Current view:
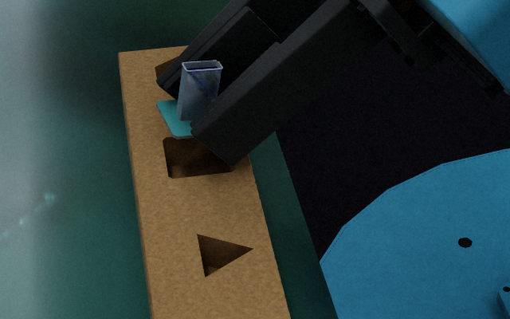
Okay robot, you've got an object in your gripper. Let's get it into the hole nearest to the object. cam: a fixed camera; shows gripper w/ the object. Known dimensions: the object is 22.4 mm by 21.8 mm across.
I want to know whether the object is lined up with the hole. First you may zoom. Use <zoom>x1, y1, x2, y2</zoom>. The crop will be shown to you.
<zoom>110, 50, 280, 220</zoom>
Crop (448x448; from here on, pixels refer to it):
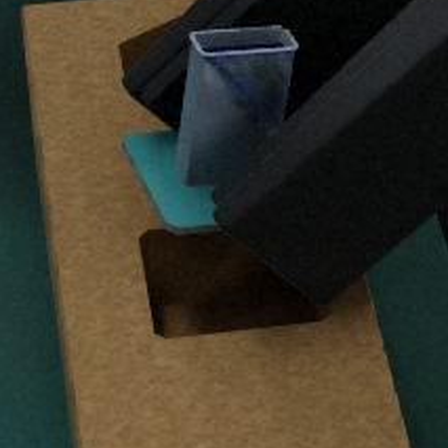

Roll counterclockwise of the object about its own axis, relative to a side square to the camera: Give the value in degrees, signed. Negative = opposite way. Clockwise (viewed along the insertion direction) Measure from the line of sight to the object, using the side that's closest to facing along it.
+23

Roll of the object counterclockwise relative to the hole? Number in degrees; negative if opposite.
+11

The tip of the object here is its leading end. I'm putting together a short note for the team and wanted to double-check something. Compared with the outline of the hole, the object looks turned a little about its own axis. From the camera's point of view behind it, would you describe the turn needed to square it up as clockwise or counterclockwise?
Clockwise

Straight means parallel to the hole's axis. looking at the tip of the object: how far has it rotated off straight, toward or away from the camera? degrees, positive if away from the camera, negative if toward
-4°

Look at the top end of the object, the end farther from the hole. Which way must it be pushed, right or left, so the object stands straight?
Left

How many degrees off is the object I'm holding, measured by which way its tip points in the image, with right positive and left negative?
-9°

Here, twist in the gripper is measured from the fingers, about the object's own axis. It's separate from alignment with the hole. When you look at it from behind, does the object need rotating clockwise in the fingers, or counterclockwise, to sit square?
counterclockwise

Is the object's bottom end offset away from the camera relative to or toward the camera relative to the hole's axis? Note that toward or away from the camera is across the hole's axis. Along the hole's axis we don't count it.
away
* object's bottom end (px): [222, 188]
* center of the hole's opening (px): [233, 274]
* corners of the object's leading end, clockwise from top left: [117, 150], [274, 137], [329, 228], [167, 244]
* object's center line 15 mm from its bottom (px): [236, 93]
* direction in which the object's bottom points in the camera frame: [-0.15, 0.80, 0.58]
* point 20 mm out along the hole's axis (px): [228, 156]
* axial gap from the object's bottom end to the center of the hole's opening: 12.3 mm
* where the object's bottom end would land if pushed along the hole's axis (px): [226, 260]
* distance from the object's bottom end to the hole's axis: 3.3 mm
